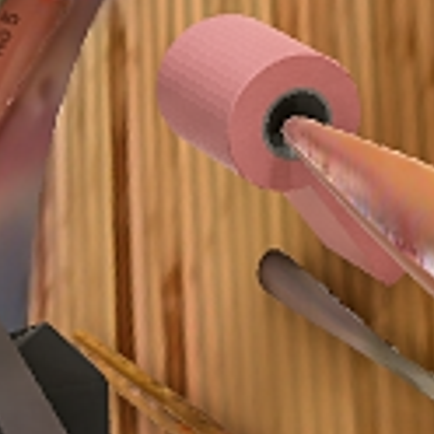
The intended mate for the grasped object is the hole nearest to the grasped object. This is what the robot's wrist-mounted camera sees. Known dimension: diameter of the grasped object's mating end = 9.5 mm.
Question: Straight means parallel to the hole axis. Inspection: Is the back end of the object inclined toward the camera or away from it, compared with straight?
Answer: The back end is inclined 6° toward the camera.
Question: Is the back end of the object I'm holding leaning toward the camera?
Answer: Yes.
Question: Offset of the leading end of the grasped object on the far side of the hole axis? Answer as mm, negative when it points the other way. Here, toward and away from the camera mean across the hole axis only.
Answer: -3.7
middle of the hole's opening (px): [298, 124]
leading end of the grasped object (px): [291, 126]
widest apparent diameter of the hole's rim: 68 px
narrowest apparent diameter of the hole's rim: 57 px
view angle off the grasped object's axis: 33°
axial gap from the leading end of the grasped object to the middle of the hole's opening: 3.1 mm
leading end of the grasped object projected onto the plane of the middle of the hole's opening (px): [283, 122]
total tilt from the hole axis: 7°
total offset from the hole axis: 3.9 mm
